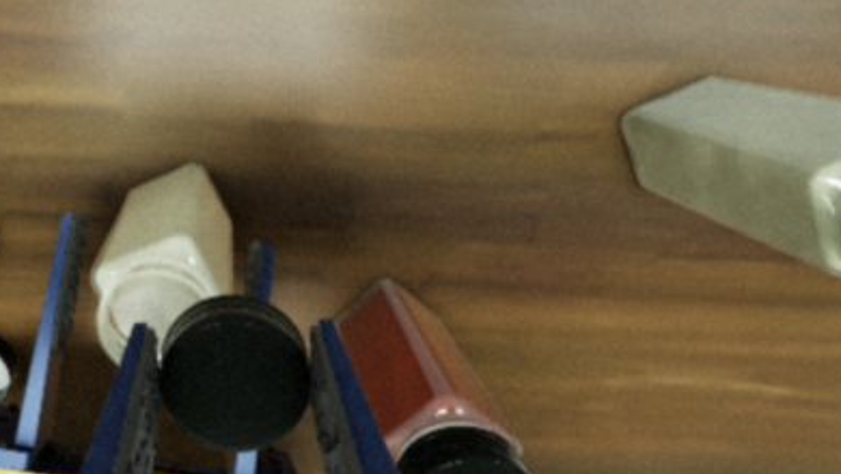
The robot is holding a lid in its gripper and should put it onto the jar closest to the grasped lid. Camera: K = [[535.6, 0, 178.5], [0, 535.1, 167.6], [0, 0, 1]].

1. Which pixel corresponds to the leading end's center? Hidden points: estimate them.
(233, 361)
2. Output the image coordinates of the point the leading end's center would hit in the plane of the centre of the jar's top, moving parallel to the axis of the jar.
(232, 339)
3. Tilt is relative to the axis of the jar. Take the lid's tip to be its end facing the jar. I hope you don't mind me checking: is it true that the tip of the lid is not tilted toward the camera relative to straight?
Yes
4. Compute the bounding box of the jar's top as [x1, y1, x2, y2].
[97, 281, 212, 382]
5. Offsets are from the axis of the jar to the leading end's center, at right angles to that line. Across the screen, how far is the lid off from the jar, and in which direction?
24 mm to the right
